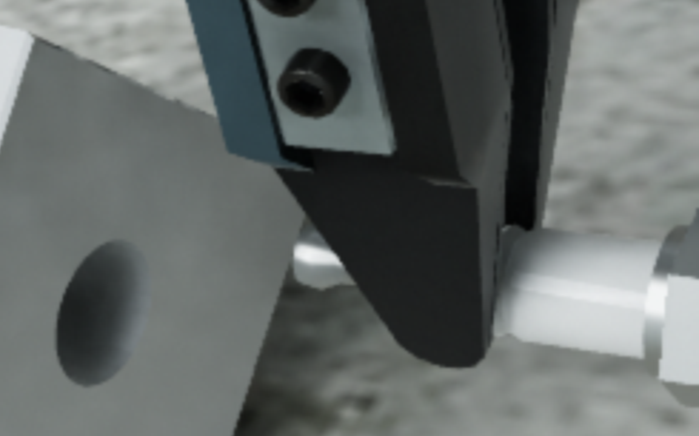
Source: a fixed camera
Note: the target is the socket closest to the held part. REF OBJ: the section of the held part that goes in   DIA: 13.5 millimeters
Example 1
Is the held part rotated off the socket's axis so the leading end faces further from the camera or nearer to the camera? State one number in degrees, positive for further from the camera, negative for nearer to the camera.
-7.8

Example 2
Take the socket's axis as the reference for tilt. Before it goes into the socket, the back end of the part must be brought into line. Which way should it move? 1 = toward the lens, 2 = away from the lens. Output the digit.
1

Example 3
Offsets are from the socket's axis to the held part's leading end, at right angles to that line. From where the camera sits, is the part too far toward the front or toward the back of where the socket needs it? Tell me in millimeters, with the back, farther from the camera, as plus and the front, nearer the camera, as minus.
+6.4 mm

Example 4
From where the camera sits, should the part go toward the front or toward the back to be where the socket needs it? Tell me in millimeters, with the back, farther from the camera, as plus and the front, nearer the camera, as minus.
-6.4 mm

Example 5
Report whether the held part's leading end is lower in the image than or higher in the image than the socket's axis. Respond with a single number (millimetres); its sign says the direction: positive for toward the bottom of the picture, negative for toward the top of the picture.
-11.1

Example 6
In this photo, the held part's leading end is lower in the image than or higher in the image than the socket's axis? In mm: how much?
11.1 mm higher

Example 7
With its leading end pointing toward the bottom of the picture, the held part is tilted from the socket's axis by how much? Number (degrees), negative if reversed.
7.5

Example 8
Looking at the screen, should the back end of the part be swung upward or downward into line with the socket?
downward
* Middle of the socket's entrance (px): [104, 313]
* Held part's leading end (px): [305, 253]
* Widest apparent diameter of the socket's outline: 152 px
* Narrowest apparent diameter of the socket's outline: 87 px
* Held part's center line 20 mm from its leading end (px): [510, 281]
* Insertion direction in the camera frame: [-0.70, -0.28, 0.66]
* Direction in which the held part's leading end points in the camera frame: [-0.81, -0.16, 0.56]
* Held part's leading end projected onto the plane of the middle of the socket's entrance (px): [172, 217]
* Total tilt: 10.8°
